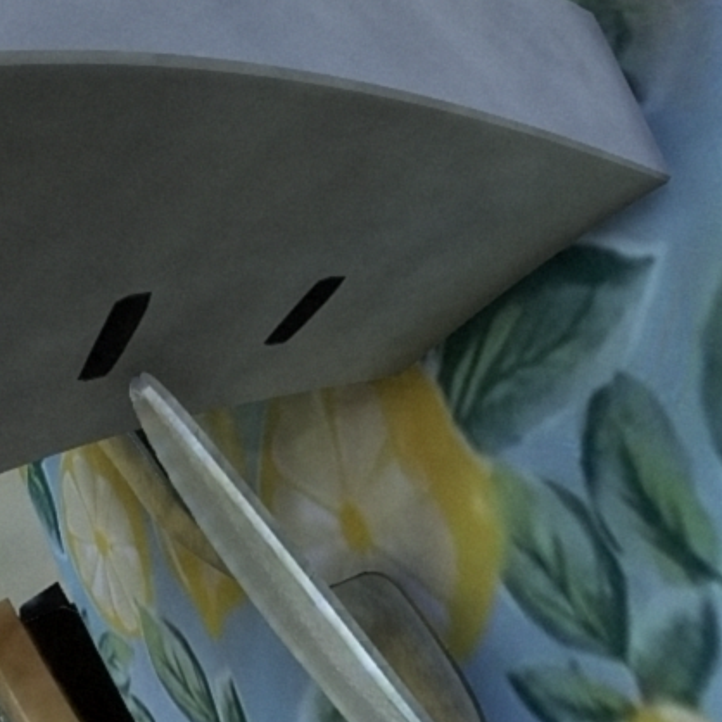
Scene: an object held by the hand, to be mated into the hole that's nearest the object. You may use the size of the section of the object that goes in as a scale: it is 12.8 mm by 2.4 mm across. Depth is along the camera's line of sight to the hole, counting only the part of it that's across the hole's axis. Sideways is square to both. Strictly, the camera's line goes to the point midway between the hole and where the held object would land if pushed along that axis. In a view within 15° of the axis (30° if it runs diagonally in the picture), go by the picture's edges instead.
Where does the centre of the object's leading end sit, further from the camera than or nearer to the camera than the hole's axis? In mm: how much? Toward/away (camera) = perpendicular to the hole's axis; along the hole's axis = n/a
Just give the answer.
further, 7.1 mm
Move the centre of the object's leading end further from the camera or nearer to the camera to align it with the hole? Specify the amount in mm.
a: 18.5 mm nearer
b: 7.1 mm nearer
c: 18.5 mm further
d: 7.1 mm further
b
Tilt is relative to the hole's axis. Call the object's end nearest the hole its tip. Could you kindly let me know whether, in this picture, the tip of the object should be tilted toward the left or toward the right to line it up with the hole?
The tip should be tilted toward the right.
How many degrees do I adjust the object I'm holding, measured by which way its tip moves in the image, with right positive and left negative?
14°
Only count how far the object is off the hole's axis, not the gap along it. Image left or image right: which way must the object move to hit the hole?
Image left
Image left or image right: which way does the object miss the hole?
Image right
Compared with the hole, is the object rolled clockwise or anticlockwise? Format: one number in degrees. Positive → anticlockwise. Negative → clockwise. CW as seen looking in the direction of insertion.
+8
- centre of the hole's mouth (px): [114, 338]
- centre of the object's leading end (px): [133, 379]
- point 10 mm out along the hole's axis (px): [136, 412]
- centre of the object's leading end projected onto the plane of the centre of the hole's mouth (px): [127, 361]
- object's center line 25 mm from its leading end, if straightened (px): [200, 562]
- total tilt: 14°
